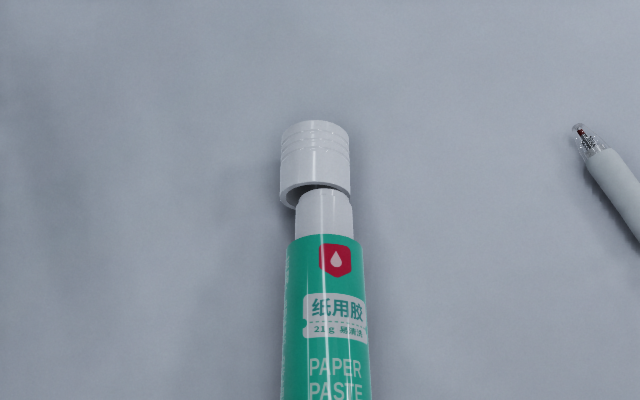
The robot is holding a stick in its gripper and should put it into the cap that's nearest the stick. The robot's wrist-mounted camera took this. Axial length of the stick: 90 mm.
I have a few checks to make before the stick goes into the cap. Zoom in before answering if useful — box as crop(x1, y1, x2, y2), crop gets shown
crop(150, 70, 480, 400)
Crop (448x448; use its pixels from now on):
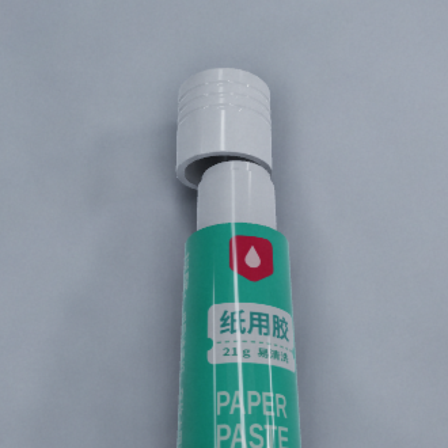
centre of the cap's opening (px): [224, 174]
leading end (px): [235, 179]
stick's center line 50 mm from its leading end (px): [238, 377]
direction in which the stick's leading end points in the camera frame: [-0.01, -0.84, 0.54]
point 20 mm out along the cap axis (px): [223, 246]
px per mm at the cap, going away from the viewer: 1.7
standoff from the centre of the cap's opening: 2.5 mm
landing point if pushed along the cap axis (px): [235, 170]

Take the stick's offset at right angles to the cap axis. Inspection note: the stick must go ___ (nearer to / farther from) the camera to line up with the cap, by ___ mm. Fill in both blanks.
Farther from, 2.0 mm

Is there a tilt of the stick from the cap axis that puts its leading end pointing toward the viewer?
no

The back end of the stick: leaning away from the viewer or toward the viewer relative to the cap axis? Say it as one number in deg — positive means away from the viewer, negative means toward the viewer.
-7
